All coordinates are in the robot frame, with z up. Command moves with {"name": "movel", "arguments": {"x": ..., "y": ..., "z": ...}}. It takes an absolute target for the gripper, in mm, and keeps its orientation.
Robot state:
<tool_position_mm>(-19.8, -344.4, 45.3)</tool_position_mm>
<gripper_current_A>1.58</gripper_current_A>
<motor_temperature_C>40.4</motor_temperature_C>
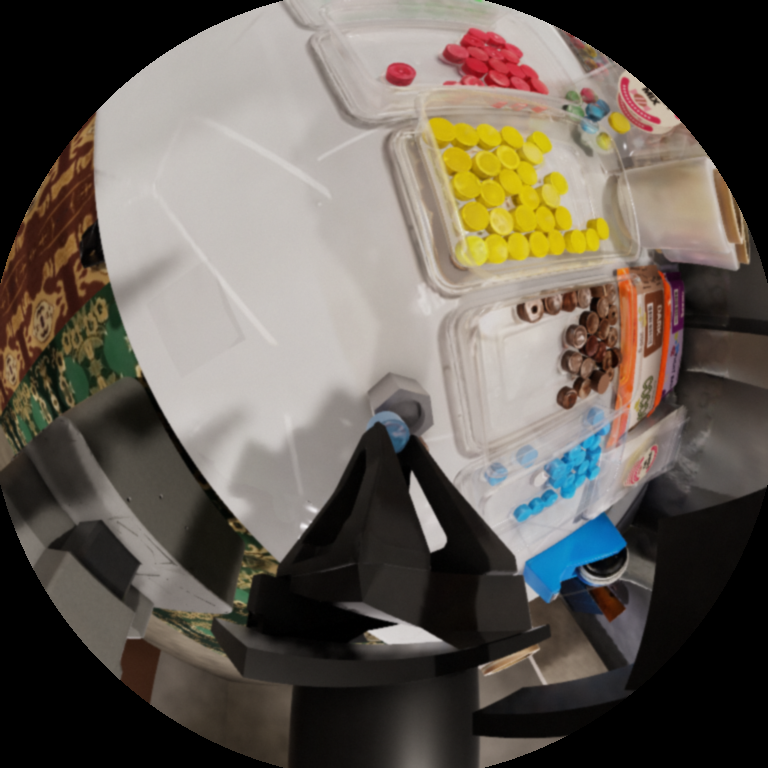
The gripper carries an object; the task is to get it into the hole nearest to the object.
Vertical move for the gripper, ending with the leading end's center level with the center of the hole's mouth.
{"name": "movel", "arguments": {"x": -19.8, "y": -344.4, "z": 35.2}}
